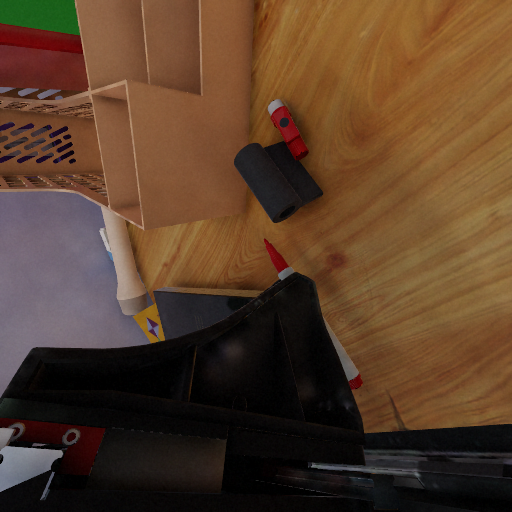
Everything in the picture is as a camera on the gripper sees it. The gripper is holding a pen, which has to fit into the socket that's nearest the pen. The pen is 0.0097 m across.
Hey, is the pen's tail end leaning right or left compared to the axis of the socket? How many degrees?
0.8 deg left
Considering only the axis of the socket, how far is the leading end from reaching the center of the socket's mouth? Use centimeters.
0.61 cm
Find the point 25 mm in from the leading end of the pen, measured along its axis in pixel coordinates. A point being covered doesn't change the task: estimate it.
(285, 272)
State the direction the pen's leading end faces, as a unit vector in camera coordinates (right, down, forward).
[-0.50, -0.82, 0.27]
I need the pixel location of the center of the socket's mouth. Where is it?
(287, 212)
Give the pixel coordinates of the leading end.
(264, 238)
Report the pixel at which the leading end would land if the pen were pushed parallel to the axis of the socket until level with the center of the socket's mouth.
(259, 231)
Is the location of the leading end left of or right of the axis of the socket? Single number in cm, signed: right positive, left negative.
-2.12
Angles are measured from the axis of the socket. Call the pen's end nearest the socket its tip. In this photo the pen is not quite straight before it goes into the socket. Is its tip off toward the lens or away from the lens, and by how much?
Away from the lens, 1.9°
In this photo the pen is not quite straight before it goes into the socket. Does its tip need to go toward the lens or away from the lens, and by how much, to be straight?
Toward the lens, 1.9°
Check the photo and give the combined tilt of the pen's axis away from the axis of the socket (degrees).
2.0
